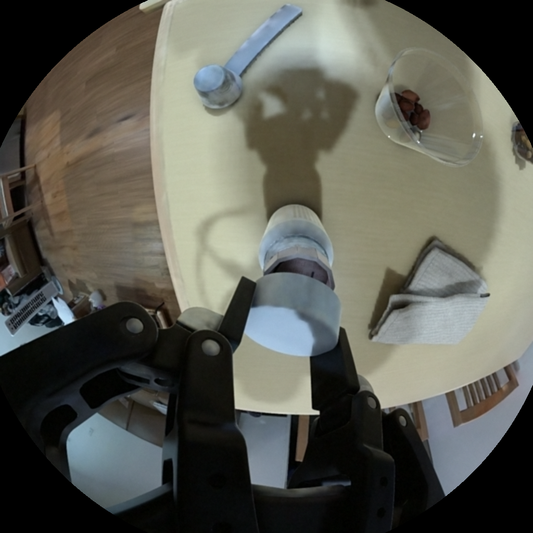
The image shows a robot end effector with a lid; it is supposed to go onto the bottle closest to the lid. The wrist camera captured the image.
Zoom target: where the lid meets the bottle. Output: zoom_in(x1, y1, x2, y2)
zoom_in(230, 250, 370, 390)
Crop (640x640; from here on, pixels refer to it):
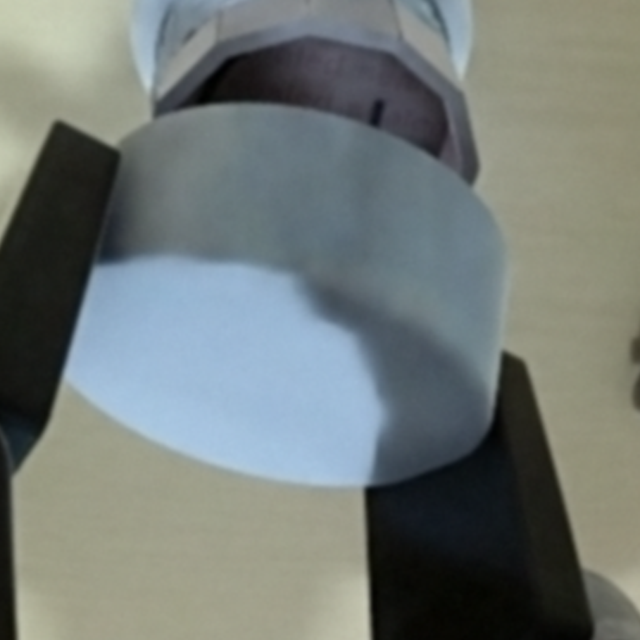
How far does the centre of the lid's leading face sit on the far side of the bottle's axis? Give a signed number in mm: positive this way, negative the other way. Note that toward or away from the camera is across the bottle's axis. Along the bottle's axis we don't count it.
2.2
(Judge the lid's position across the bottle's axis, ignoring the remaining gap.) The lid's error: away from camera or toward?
Away from the camera.
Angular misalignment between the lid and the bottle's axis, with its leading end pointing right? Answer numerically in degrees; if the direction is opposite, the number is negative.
13
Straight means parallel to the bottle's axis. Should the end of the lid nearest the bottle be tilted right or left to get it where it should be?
left
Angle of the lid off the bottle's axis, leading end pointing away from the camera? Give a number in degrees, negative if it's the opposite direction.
-16
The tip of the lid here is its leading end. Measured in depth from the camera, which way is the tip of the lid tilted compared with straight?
Toward the camera
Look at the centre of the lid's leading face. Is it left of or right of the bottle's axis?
left
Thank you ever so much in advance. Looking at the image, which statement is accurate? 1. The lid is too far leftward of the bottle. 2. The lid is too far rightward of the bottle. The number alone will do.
1
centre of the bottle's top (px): (312, 174)
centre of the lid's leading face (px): (294, 253)
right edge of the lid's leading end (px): (507, 284)
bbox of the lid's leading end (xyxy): [92, 101, 509, 361]
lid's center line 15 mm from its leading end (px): (260, 379)
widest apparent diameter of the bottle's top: 339 px
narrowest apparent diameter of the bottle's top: 281 px
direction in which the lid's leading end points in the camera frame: [0.30, -0.68, 0.67]
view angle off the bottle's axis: 34 degrees
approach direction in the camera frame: [0.11, -0.47, 0.88]
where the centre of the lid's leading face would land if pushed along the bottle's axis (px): (294, 191)
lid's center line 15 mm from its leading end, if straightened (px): (294, 356)
